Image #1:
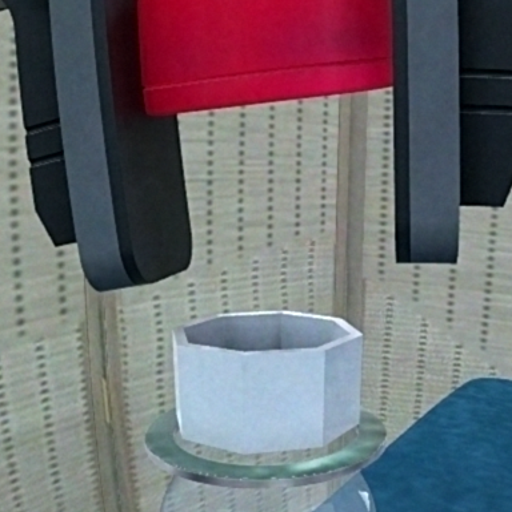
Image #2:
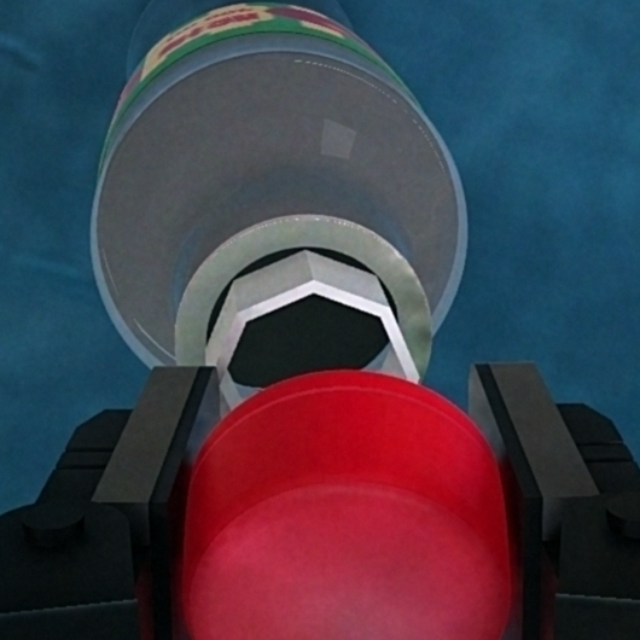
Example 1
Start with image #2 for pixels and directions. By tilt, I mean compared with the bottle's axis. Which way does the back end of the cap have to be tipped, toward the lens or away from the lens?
Toward the lens

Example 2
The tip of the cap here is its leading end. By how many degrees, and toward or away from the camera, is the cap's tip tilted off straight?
9 degrees, toward the camera.

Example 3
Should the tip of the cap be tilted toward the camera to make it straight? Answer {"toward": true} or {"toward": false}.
{"toward": false}

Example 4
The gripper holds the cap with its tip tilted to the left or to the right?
The tip is tilted to the right.

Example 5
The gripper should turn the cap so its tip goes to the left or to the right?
So the tip goes to the left.

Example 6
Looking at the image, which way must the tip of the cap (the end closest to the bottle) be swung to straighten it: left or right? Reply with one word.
left
